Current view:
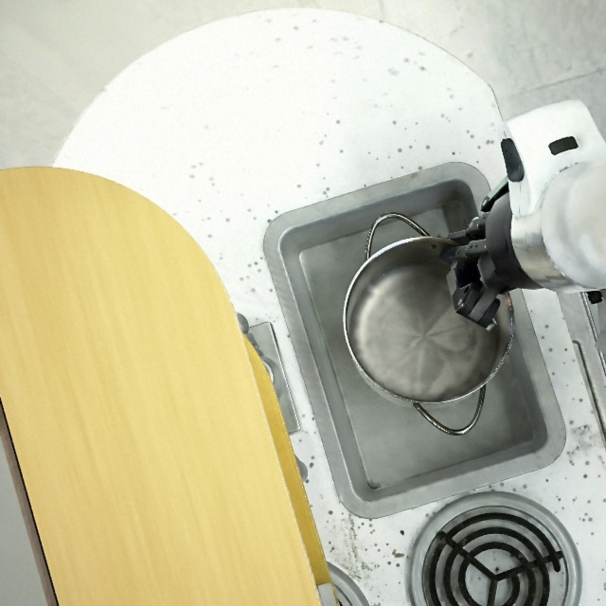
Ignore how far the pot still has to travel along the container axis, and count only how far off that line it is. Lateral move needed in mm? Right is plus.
-8.8 mm
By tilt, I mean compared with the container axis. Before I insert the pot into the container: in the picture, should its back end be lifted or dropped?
Dropped
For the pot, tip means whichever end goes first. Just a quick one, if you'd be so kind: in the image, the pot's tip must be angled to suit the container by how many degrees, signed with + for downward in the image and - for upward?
-7°
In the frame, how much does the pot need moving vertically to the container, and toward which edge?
1.4 mm, toward the top edge
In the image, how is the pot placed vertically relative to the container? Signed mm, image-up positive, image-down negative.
-1.4 mm
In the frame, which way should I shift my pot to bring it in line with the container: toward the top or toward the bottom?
top
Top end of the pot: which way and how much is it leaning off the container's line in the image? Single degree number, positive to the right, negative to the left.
3°
